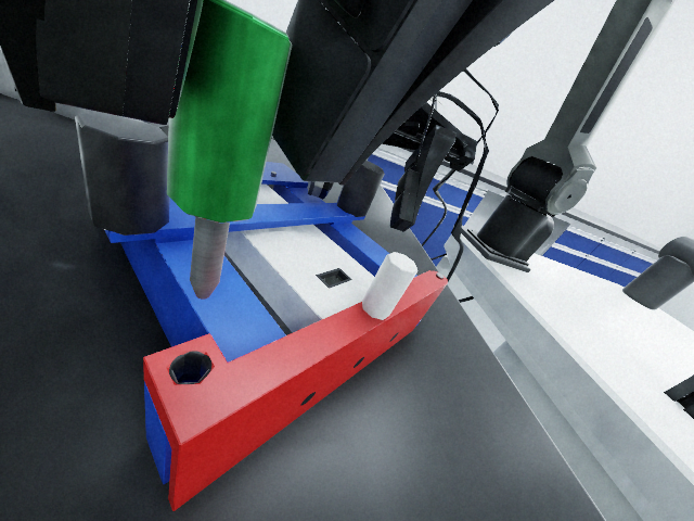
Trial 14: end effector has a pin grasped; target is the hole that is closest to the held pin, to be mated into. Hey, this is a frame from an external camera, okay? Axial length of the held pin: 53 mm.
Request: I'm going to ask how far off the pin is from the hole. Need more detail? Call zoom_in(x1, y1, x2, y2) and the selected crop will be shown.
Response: zoom_in(60, 130, 330, 400)
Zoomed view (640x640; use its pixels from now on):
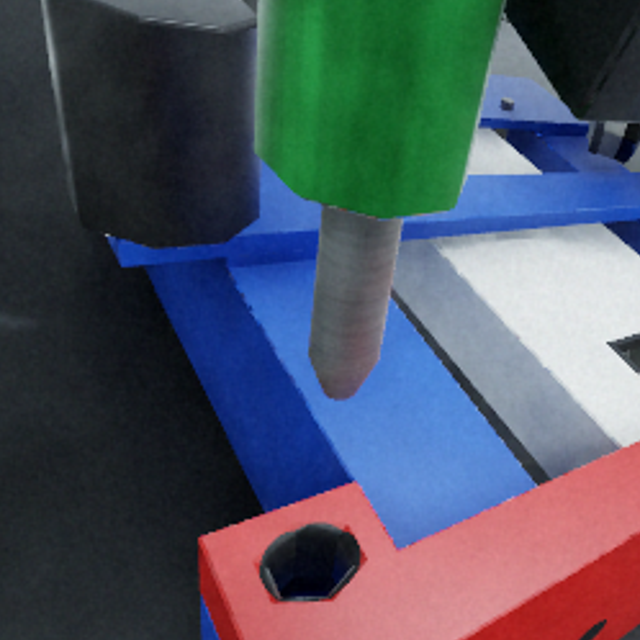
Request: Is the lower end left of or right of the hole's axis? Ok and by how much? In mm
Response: Right, 0.6 mm
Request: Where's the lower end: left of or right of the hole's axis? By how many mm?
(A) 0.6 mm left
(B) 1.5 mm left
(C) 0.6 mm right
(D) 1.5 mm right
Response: C
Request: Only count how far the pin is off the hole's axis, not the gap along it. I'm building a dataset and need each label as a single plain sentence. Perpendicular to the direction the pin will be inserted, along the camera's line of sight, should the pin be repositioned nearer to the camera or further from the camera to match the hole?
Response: It should be repositioned nearer to the camera.
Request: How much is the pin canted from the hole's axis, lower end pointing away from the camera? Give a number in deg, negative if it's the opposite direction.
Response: 1
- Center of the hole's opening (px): [312, 560]
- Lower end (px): [339, 391]
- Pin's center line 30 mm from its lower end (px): [378, 104]
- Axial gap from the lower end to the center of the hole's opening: 19.5 mm
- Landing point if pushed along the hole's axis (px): [324, 515]
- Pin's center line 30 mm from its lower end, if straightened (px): [375, 102]
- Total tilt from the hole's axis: 1 degree
